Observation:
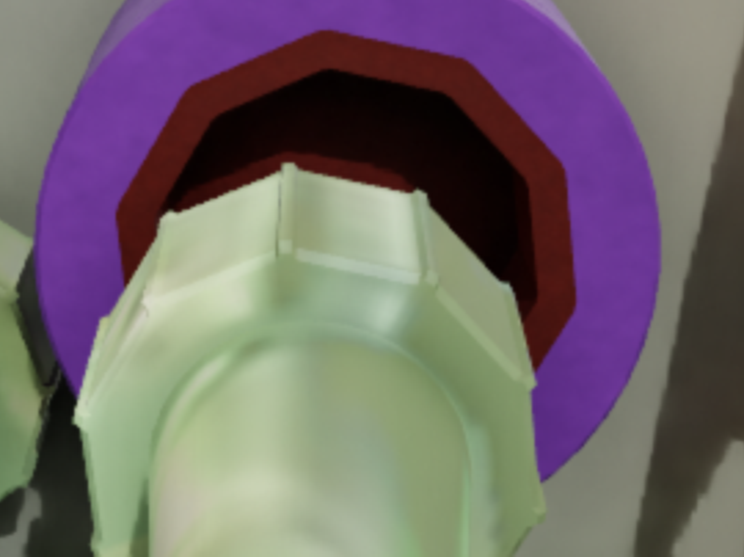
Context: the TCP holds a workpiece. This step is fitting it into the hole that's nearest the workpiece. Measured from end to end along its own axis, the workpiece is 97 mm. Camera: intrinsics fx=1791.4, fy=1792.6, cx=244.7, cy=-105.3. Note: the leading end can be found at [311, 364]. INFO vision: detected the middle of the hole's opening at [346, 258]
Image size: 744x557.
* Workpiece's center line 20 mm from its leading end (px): [310, 506]
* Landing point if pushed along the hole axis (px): [308, 275]
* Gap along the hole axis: 18.6 mm

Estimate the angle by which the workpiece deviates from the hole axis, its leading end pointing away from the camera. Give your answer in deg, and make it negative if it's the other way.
-2.7
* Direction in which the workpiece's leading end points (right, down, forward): [0.04, -0.20, 0.98]
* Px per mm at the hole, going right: 11.8
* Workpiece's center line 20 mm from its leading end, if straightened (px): [314, 493]

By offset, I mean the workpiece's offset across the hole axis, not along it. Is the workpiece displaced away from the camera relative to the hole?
Yes
